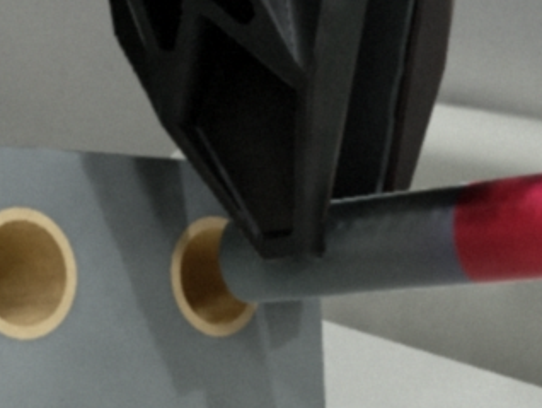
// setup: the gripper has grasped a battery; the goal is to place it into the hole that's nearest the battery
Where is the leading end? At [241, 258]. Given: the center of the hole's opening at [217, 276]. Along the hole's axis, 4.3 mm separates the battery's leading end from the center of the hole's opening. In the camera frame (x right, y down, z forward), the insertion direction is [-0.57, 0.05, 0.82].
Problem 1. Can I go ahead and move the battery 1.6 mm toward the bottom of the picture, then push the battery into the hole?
Not yet. Swing the battery's tail end 12 deg to the near side, pivoting on its leading end. Then make that move, and push it straight in.
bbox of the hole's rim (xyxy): [180, 227, 253, 324]
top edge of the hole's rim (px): [211, 227]
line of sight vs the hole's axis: 42 deg
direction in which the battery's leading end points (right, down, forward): [-0.73, 0.05, 0.69]
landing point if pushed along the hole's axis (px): [215, 262]
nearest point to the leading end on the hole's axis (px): [242, 273]
